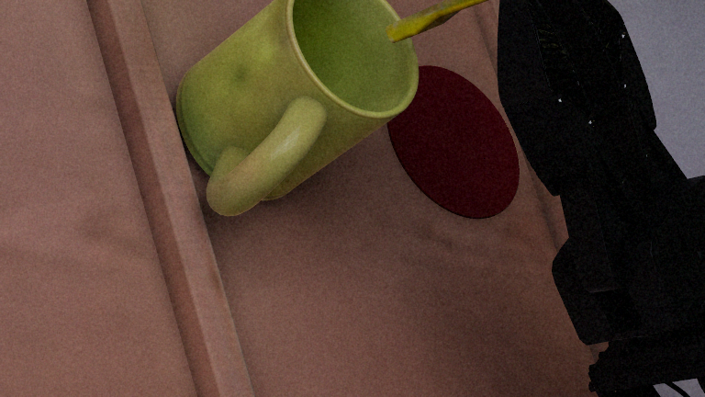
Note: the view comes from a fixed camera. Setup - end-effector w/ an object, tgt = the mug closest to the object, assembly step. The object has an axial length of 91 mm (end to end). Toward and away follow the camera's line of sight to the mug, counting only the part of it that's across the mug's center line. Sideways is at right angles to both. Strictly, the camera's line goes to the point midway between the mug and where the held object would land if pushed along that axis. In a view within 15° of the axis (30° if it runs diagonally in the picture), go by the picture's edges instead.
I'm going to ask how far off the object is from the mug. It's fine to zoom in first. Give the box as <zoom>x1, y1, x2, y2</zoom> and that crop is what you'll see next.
<zoom>210, 0, 550, 340</zoom>
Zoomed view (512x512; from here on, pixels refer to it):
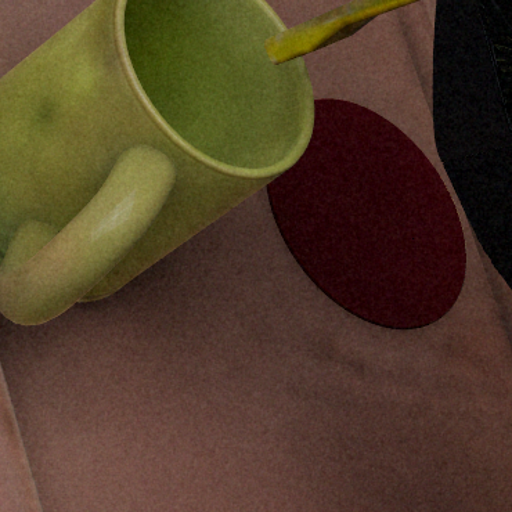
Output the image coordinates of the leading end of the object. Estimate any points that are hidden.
(284, 46)
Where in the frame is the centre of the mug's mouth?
(218, 63)
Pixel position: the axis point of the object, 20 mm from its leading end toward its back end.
(332, 27)
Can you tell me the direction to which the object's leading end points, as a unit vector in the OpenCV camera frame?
[-0.74, 0.25, 0.63]
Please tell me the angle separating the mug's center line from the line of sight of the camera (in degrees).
51
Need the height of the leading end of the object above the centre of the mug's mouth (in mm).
13.7
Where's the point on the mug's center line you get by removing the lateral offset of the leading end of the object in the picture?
(246, 42)
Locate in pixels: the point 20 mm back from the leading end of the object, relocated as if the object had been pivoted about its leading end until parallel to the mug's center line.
(325, 16)
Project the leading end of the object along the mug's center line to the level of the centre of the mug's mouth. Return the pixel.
(257, 67)
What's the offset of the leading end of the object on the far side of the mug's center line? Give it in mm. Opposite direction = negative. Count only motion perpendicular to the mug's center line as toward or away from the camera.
14.2
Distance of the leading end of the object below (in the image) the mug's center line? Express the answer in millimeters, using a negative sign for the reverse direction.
8.2
